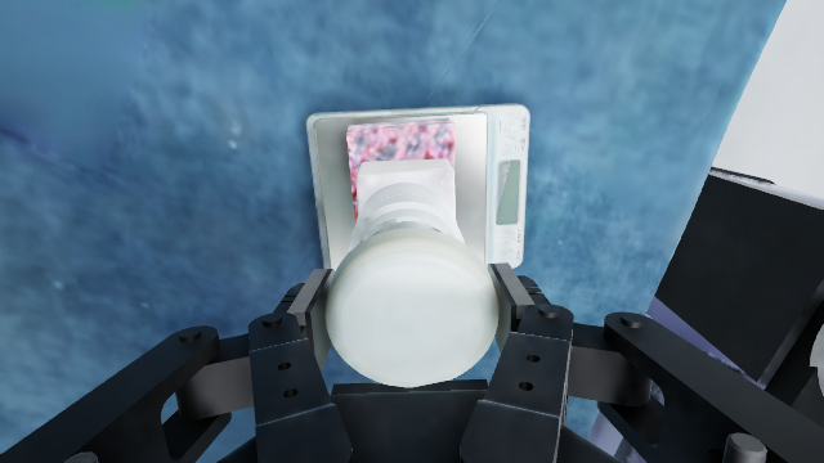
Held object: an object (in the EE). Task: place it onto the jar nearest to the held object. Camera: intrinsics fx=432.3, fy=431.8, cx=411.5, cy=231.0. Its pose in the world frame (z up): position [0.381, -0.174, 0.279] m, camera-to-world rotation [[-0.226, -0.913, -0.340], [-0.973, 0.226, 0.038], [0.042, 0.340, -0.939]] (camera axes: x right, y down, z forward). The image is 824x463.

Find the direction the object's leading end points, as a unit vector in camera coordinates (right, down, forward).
[-0.01, -0.42, 0.91]
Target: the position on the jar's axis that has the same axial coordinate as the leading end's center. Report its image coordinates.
[411, 302]
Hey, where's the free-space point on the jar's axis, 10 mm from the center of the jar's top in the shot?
[409, 280]
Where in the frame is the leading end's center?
[411, 301]
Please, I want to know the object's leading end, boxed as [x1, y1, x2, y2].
[329, 227, 493, 365]
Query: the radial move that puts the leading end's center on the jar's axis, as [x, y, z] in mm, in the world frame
[-0.2, 0.3, 0.0]
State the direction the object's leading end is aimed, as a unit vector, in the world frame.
[0.07, -0.05, -1.00]
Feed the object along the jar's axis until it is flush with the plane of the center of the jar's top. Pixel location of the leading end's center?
[409, 268]
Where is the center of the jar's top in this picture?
[408, 269]
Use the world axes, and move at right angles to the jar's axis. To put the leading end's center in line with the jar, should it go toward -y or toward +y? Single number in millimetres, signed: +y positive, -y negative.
0.3
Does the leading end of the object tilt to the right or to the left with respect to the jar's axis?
right
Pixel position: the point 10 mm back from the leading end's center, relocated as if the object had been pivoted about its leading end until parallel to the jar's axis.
[413, 317]
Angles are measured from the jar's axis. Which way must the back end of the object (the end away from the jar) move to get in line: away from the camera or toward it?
Toward it
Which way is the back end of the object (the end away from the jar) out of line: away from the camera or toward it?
Away from the camera
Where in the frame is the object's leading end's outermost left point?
[330, 306]
